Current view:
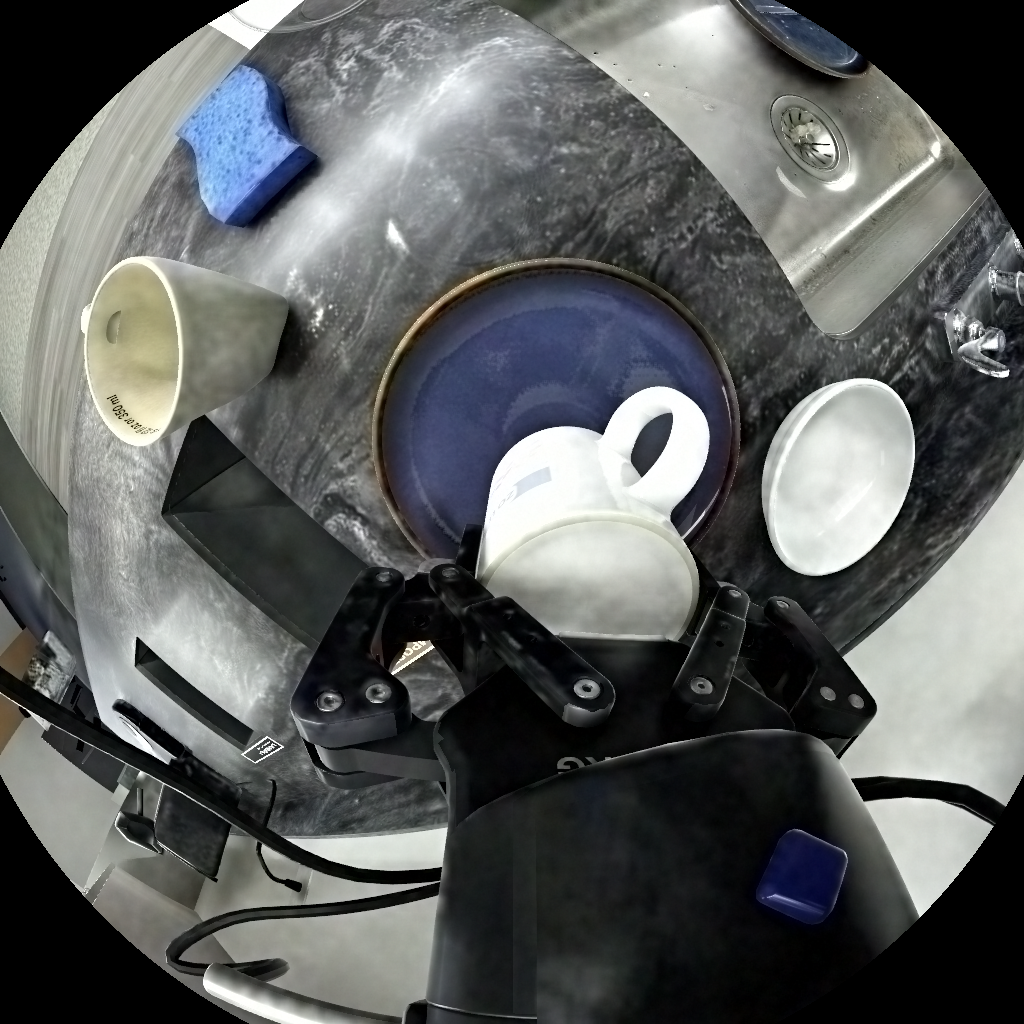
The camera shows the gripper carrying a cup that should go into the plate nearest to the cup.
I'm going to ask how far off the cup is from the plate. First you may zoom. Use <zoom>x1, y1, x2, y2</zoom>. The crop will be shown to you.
<zoom>320, 90, 910, 680</zoom>
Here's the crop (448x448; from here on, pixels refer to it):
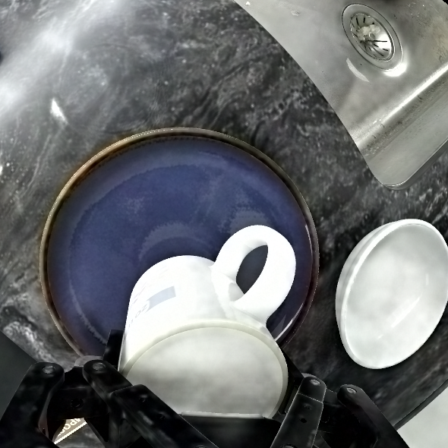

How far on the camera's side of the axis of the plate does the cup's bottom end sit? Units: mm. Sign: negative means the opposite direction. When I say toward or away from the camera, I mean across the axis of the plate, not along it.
-16

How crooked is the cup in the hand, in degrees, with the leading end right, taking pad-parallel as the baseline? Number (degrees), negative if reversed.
-0.5

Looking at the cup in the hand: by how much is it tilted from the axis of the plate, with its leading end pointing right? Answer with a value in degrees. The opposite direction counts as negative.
-1.1

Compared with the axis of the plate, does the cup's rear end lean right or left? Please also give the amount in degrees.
1.1° right
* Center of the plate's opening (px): [183, 281]
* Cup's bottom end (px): [185, 309]
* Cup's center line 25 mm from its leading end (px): [189, 326]
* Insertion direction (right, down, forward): [0.04, -0.47, 0.88]
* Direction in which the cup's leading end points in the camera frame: [0.02, -0.46, 0.89]
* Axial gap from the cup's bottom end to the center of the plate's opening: 14 mm
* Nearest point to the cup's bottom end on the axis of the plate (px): [185, 288]
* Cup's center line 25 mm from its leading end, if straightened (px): [188, 326]
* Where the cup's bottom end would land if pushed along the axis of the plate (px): [184, 301]
